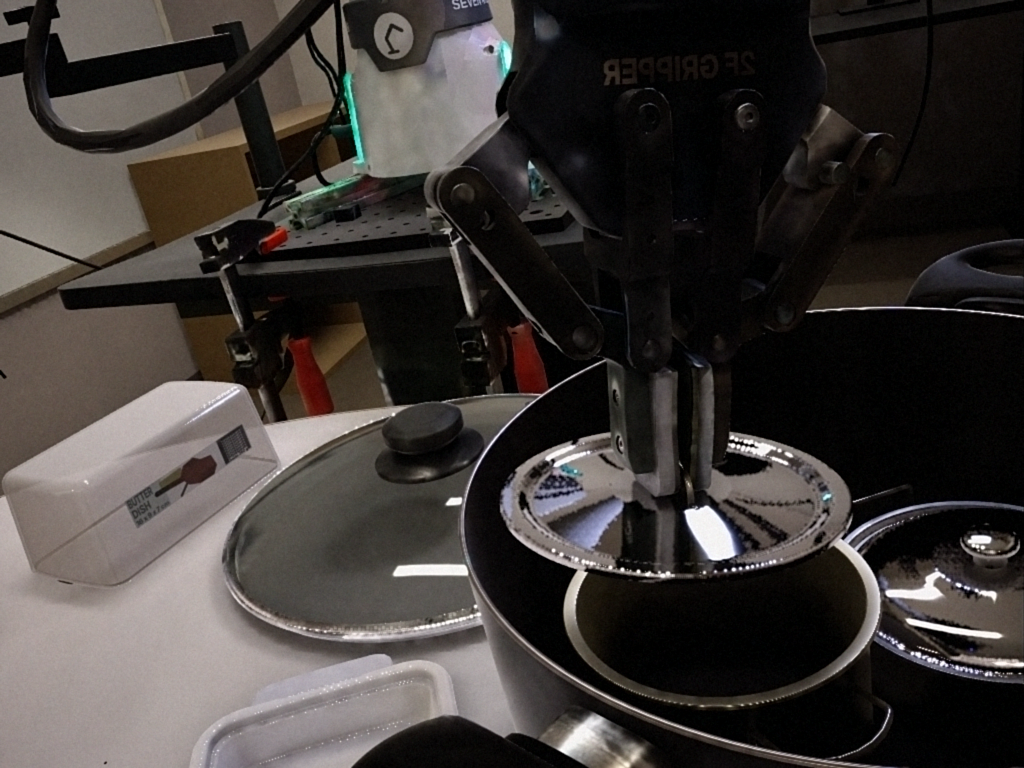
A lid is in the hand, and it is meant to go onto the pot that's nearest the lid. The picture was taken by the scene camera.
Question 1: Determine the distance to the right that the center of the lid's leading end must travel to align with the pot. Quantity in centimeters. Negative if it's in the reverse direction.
0.94

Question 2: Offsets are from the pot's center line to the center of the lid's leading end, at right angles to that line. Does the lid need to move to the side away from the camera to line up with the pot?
Yes

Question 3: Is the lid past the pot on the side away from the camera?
No

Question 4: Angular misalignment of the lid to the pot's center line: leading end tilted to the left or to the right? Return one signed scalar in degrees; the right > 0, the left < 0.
-7

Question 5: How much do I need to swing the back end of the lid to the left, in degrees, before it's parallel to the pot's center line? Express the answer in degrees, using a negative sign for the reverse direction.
7

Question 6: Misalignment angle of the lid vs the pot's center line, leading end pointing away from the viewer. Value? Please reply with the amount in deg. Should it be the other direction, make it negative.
-6

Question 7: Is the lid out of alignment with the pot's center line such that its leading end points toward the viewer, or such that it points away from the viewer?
toward

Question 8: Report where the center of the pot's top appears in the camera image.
[714, 592]

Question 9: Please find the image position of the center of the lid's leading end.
[670, 497]

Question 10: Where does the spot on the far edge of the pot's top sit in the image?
[701, 508]

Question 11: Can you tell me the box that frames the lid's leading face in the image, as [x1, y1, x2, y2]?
[500, 435, 851, 585]

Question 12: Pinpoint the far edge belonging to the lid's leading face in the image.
[662, 435]

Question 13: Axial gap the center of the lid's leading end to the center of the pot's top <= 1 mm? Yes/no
no

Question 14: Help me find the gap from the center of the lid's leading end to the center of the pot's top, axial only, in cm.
4.13 cm

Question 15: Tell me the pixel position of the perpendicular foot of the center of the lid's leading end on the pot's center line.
[700, 480]
